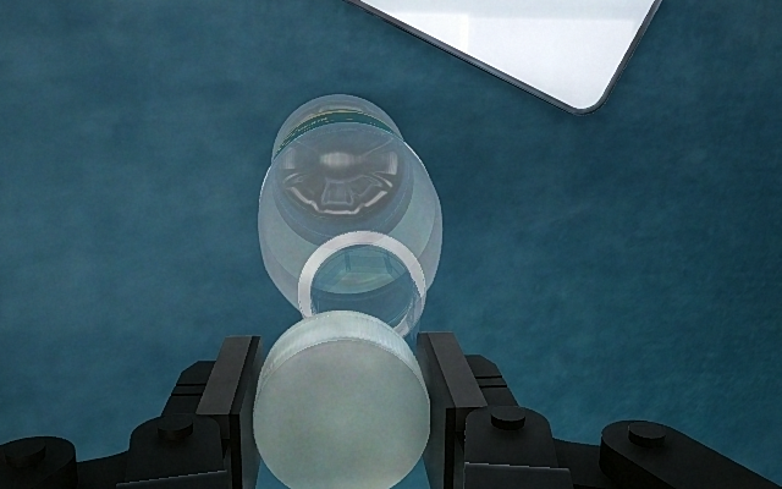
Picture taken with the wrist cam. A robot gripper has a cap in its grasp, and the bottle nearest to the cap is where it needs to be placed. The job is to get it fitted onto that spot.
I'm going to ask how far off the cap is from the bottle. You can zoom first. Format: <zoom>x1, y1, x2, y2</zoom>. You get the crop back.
<zoom>150, 159, 480, 489</zoom>
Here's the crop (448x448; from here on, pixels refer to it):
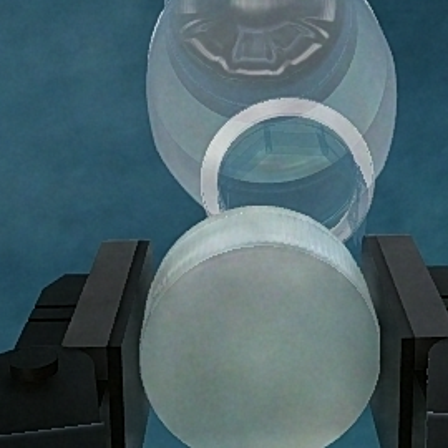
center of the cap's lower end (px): [258, 307]
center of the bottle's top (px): [293, 216]
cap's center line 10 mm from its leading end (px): [260, 337]
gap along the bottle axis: 24.0 mm
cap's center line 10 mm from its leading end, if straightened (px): [260, 340]
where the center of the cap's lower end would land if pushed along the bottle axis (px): [254, 243]
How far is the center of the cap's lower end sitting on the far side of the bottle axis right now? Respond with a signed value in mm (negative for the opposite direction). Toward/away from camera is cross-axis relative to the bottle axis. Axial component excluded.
3.9
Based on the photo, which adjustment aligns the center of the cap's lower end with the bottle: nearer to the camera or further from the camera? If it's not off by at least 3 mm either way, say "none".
nearer
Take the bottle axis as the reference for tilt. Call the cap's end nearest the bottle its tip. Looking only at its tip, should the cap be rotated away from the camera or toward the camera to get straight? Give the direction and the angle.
Toward the camera, 2°
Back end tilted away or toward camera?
toward
